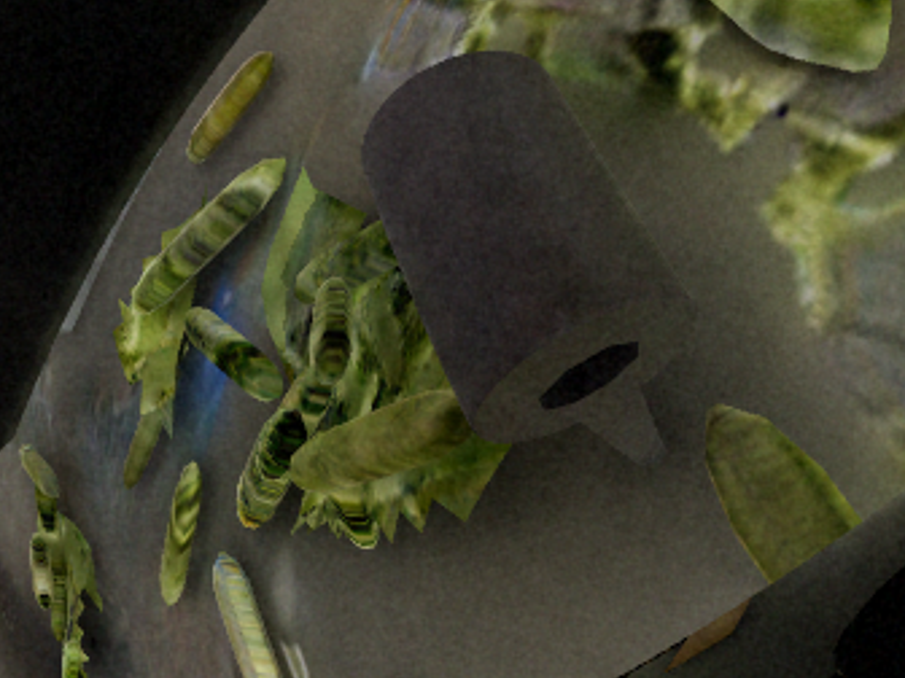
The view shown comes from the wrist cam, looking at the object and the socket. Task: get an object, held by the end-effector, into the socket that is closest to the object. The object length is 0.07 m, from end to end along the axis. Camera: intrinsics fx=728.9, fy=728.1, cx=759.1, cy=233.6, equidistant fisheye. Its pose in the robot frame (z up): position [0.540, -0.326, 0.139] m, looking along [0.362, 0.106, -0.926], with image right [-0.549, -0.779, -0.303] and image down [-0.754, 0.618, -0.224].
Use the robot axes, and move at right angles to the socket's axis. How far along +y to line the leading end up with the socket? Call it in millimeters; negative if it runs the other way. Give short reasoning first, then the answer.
Move right ≈ -10.7 mm, along [0.00, -0.93, -0.36]
Move farther from the camera ≈ -6.3 mm, along [0.00, 0.36, -0.93]
y: -10.7 × -0.93 + -6.3 × 0.36 = 7.7 mm
So: 7.7

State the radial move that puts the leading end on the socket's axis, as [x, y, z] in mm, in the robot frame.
[0.0, 7.7, 9.7]

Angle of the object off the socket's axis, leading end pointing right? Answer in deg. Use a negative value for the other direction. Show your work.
Leading end at x=712, y=408
20 mm back along its center line: x=805, y=540
If it were straight, that would be at x=803, y=542
The difference has a component of 3.6 px right
At about 8.36 px/mm, that's 3.6 / 8.36 = 0.4 mm
Its tail end leans asin(0.4 / 20) = 1° that way, so its leading end points left
So: -1

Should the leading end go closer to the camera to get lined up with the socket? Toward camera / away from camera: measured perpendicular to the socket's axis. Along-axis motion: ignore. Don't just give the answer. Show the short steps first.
Leading end at x=712, y=408, socket at x=589, y=376
Gap along the axis ≈ 9.6 mm
Pushed straight in, it lands at x=672, y=346
Its miss has a component of 16.1 px farther from the camera
Scale that way ≈ 2.57 px/mm
Offset = 16.1 / 2.57 = 6.3 mm
So: yes

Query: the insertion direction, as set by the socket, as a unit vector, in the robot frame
[1.00, 0.00, 0.00]

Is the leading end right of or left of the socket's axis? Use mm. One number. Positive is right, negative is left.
10.7
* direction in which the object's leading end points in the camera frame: [-0.57, -0.75, 0.34]
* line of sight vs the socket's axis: 71°
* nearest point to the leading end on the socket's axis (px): x=629, y=445
